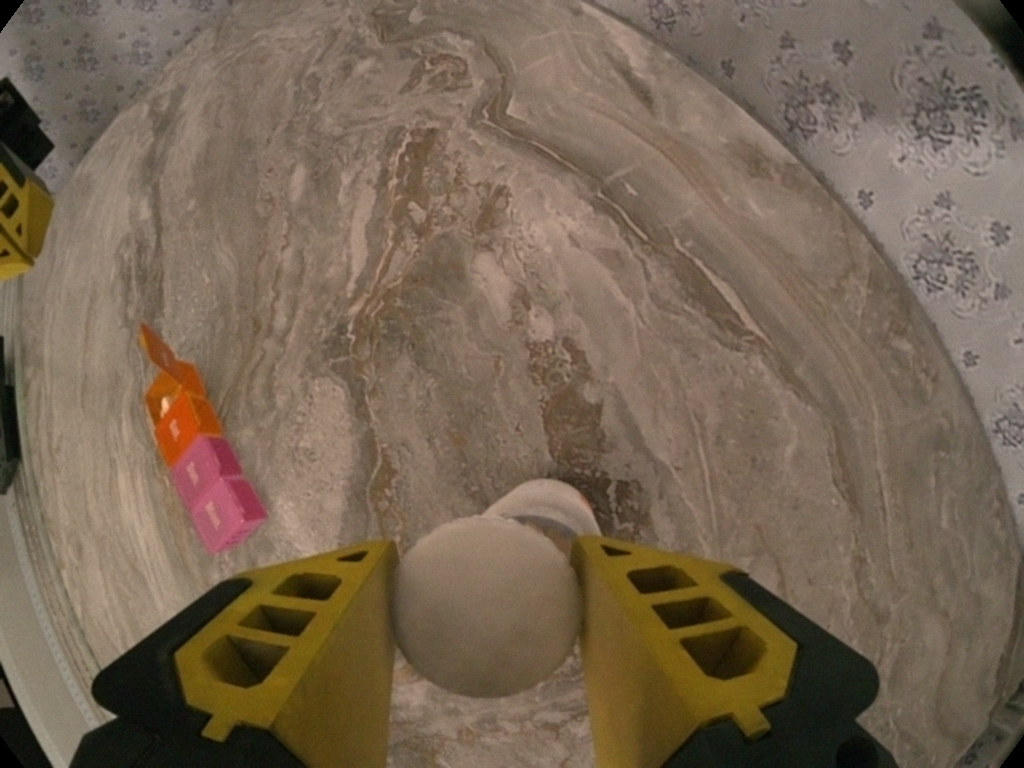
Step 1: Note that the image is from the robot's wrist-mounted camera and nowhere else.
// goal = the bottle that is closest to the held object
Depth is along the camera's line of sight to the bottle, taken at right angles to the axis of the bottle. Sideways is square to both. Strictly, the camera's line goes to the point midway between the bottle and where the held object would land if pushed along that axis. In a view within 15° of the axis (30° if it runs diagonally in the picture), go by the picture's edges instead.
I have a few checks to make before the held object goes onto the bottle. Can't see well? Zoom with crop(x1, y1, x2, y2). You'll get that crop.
crop(370, 450, 670, 750)
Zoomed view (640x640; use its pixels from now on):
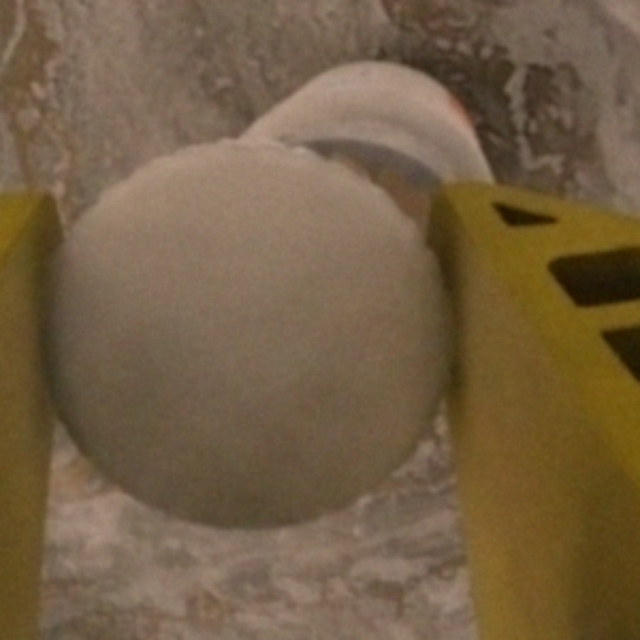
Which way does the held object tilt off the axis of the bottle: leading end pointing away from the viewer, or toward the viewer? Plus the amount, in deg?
Away, 12°
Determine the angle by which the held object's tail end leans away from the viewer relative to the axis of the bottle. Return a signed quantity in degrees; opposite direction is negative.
-12
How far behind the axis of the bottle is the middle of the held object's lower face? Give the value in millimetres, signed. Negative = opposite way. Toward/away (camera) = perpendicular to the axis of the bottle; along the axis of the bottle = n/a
5.1
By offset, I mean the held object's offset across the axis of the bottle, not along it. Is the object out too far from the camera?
Yes
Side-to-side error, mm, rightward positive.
-8.0 mm
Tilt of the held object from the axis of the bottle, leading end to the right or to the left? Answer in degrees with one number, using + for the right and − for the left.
-6
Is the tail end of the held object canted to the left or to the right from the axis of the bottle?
Right
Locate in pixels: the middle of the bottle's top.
(339, 275)
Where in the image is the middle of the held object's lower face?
(246, 317)
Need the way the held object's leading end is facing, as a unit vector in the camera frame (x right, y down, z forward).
[-0.05, 0.30, 0.95]
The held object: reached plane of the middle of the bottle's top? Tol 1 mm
No
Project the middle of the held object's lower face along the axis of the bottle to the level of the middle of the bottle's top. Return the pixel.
(264, 286)
